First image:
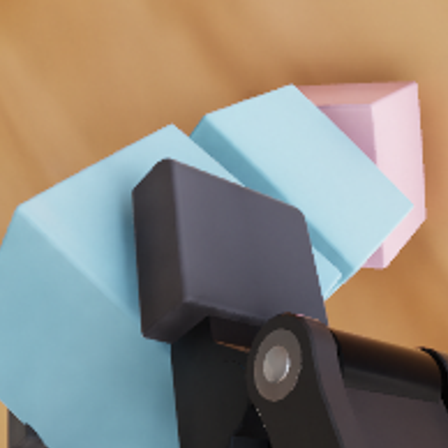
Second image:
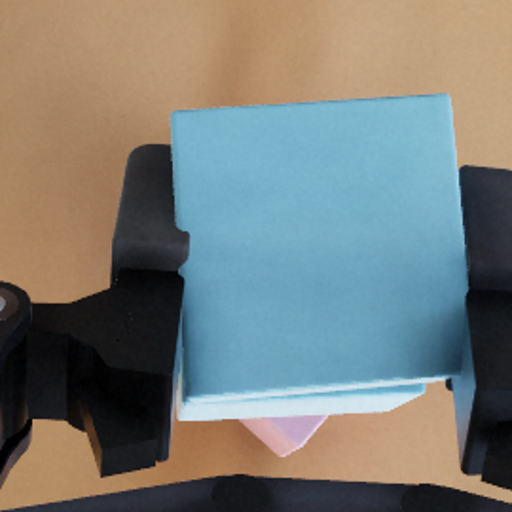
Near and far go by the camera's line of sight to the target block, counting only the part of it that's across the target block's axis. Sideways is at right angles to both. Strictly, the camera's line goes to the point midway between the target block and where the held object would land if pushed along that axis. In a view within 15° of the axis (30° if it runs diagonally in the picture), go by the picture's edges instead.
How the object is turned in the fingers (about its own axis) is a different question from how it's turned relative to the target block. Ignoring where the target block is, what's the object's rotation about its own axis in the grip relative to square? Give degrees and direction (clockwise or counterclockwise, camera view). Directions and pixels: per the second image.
8° counterclockwise
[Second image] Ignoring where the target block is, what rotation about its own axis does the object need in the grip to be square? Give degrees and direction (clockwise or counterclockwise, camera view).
8° clockwise
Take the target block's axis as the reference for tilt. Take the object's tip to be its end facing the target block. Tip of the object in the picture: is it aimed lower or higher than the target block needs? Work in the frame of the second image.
higher
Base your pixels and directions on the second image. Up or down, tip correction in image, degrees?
Down 4°
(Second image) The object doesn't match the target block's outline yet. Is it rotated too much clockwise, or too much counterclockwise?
It's rotated too much counterclockwise.
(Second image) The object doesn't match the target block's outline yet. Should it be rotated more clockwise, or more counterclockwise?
It should be rotated more clockwise.
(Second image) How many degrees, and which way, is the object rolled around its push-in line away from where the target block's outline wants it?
2° counterclockwise.
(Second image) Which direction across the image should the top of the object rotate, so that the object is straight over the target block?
Right
